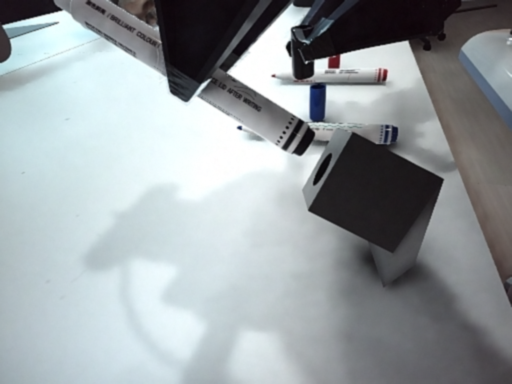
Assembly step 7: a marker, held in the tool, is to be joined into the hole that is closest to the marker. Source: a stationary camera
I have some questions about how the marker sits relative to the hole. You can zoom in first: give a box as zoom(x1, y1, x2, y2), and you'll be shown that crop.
zoom(150, 30, 410, 290)
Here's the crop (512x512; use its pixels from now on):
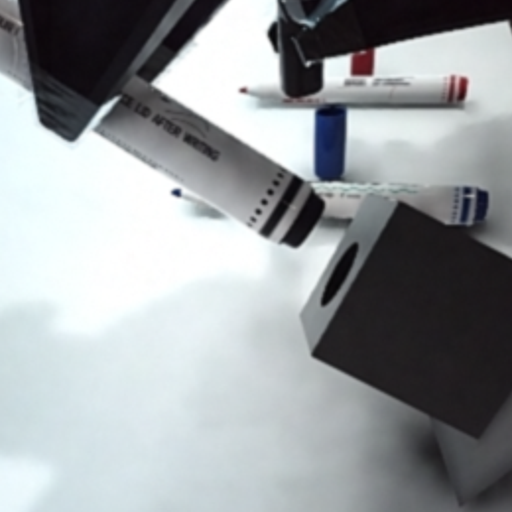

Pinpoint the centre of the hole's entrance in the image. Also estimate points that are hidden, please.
[339, 274]

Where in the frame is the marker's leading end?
[311, 226]

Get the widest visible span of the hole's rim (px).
73 px

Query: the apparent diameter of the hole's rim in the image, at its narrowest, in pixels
15 px

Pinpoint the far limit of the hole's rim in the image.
[333, 270]

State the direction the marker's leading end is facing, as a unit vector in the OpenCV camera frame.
[0.85, 0.52, 0.05]

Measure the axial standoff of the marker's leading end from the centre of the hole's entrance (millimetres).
11.8 mm

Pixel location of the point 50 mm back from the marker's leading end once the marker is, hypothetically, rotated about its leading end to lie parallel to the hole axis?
[107, 122]

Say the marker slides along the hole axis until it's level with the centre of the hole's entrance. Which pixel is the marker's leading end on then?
[358, 250]

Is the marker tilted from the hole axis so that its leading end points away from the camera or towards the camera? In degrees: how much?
Towards, 1 deg

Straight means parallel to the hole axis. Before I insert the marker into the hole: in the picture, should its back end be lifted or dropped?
Dropped

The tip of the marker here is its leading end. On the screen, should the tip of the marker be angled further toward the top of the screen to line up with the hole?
Yes

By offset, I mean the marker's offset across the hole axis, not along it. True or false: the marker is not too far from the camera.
True

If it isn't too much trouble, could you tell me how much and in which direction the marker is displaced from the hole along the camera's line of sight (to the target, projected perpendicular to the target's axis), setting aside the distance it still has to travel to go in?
5.9 mm toward the camera

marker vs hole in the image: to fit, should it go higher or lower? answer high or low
low

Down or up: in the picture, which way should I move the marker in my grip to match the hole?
down
